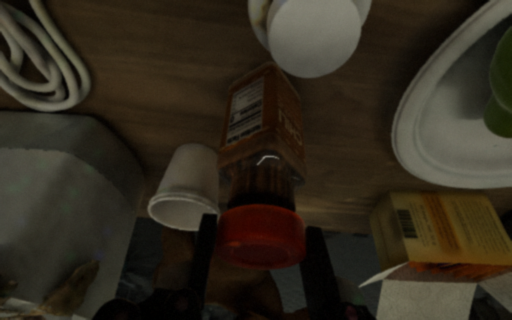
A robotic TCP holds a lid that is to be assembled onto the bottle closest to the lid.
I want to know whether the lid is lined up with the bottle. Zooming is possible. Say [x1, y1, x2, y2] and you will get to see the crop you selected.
[190, 140, 330, 280]
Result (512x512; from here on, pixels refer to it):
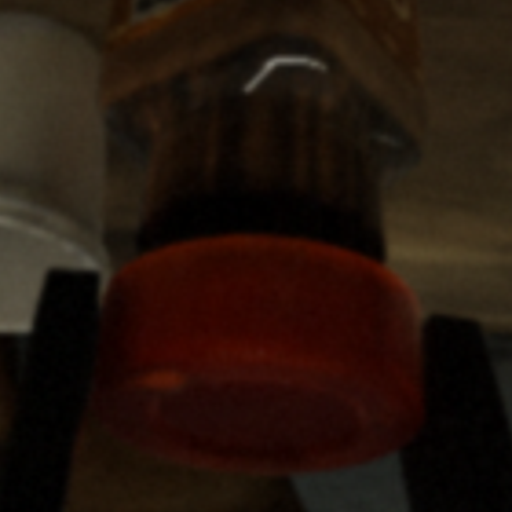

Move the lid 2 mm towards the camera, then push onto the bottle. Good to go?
No. That move goes the wrong way. Move the lid 2 mm away from the camera. Then slide it straight on.

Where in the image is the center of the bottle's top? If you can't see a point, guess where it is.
(260, 254)

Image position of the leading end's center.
(260, 314)

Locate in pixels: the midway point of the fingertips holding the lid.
(255, 318)

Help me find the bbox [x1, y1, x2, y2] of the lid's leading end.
[102, 233, 419, 377]

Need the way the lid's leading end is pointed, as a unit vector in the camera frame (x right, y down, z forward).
[0.04, -0.77, 0.63]

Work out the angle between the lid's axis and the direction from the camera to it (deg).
64 deg

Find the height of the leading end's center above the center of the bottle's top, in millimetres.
10 mm

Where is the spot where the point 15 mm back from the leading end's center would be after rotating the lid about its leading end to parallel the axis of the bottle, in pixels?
(257, 421)

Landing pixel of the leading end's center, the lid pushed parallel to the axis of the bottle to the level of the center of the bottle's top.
(262, 249)

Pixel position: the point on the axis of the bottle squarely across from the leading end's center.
(258, 319)

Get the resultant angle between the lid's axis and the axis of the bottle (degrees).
0 deg
